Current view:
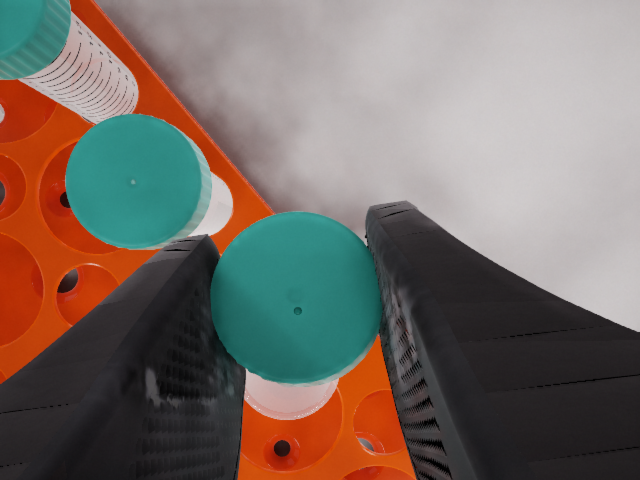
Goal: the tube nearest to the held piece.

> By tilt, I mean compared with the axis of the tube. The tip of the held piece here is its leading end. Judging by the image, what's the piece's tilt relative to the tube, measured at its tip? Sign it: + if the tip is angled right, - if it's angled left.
5°
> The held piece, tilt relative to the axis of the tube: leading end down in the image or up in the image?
Down
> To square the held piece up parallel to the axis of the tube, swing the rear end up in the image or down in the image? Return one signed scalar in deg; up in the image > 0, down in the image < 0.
-14
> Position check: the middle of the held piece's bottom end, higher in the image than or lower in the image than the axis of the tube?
Higher
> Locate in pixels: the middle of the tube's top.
(287, 367)
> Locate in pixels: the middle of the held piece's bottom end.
(303, 305)
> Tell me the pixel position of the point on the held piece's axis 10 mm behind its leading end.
(295, 294)
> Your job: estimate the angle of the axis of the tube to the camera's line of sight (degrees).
12 degrees
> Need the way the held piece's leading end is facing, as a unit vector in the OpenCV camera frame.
[0.07, 0.23, 0.97]
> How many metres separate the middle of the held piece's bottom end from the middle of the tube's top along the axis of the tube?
Unclear when looking along the axis: about 0.007 to 0.018 m. A look from the side would help.
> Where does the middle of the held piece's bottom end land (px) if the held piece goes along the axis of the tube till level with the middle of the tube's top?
(302, 296)
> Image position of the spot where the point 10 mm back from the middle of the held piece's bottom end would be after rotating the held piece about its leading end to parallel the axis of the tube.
(303, 314)
